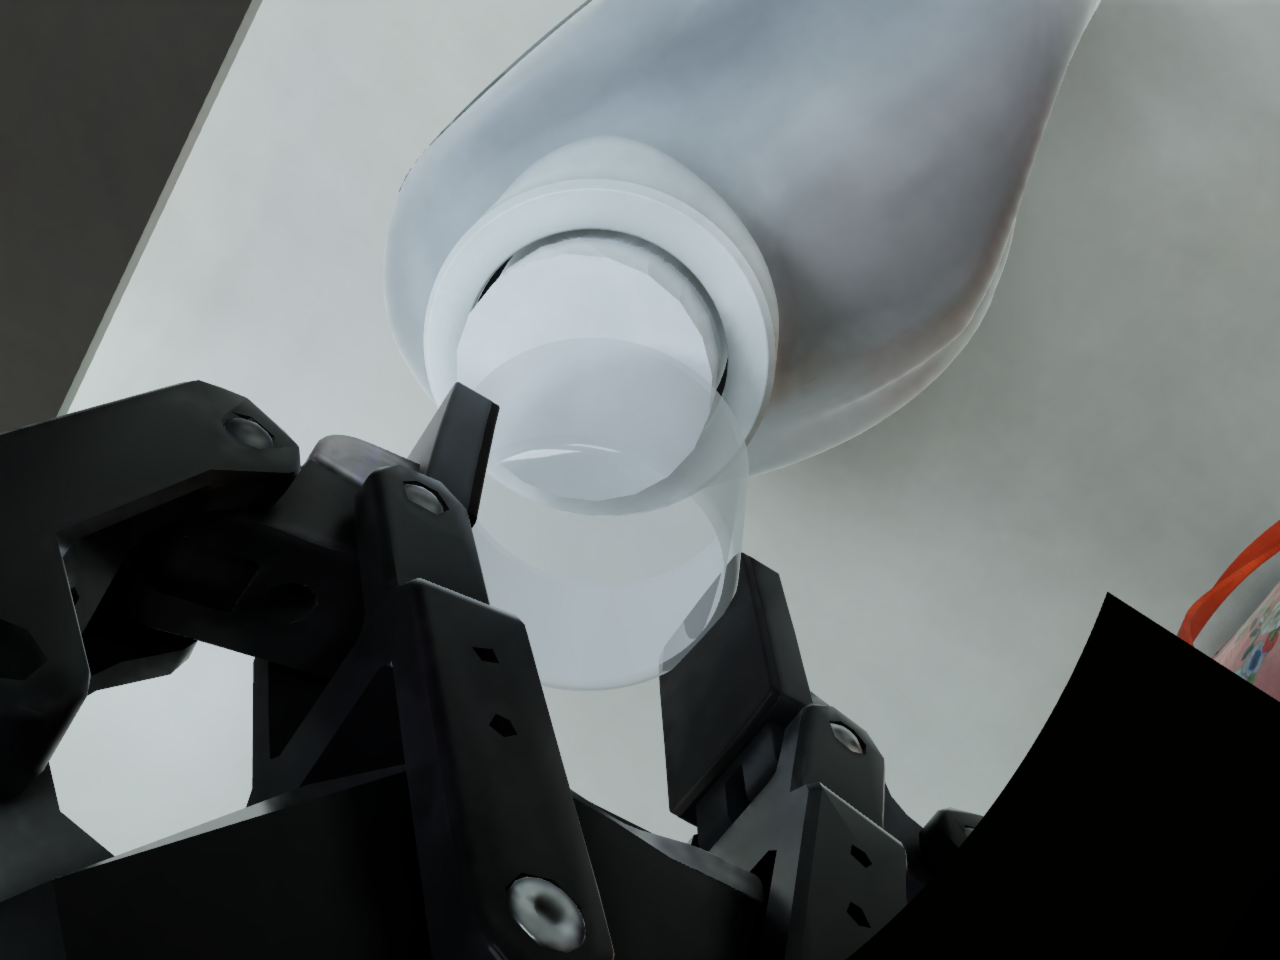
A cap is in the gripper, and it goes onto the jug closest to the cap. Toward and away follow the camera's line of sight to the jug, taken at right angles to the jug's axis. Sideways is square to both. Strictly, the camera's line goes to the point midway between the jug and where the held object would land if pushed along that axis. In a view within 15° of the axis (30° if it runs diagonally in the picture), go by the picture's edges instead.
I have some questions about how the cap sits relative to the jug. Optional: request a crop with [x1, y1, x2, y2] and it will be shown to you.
[330, 120, 910, 700]
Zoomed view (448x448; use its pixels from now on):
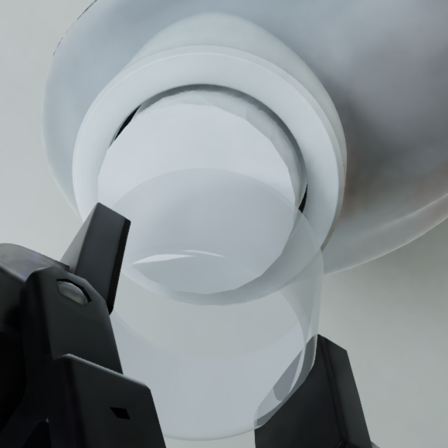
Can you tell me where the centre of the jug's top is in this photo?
[194, 203]
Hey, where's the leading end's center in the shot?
[207, 270]
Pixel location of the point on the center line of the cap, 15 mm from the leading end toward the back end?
[198, 314]
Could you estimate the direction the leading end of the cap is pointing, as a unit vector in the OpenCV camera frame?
[0.09, -0.55, 0.83]
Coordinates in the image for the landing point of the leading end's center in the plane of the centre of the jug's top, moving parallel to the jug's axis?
[212, 258]
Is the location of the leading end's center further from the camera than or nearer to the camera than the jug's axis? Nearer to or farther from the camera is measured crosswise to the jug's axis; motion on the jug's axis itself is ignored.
Further
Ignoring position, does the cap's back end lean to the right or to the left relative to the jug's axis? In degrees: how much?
8° right
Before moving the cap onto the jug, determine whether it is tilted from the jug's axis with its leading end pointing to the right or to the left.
Left
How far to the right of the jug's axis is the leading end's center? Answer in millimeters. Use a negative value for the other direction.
+8.4
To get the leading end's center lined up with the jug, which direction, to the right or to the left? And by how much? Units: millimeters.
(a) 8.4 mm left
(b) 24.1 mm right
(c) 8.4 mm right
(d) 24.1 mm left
a
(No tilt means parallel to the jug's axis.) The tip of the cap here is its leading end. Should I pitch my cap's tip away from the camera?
Yes.
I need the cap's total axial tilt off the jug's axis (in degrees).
11
